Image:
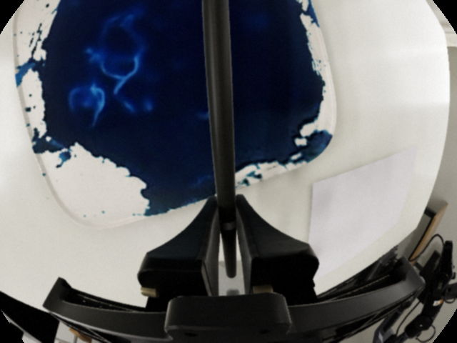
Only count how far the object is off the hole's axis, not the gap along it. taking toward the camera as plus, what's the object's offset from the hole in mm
+2.5 mm

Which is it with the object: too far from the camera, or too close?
Too close to the camera, 2.5 mm.
